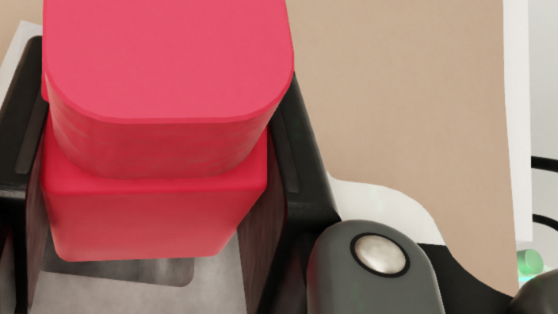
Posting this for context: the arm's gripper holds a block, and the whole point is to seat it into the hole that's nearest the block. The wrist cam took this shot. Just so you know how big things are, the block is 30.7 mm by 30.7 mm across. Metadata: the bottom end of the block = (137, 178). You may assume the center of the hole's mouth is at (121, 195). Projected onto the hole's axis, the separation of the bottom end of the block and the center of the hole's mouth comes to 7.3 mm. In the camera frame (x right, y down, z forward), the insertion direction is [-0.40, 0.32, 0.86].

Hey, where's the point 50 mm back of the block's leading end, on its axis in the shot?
(163, 36)
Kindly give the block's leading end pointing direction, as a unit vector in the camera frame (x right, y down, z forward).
[-0.09, 0.40, 0.91]
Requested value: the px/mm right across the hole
4.8
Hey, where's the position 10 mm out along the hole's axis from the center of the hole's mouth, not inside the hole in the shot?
(140, 182)
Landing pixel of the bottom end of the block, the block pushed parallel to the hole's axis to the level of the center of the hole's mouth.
(124, 188)
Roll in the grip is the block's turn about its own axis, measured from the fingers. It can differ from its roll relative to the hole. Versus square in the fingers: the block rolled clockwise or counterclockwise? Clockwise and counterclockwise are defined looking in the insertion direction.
Counterclockwise
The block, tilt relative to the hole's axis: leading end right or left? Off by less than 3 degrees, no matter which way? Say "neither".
Right
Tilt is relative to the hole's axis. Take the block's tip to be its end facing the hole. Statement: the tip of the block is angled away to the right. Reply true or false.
true
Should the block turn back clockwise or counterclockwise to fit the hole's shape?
clockwise
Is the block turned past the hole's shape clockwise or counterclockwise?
counterclockwise
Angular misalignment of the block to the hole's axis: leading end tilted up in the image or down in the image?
Down
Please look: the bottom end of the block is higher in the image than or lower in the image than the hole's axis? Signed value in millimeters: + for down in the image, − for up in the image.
-1.5
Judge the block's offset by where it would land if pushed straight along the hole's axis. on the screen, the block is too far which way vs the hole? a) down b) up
b
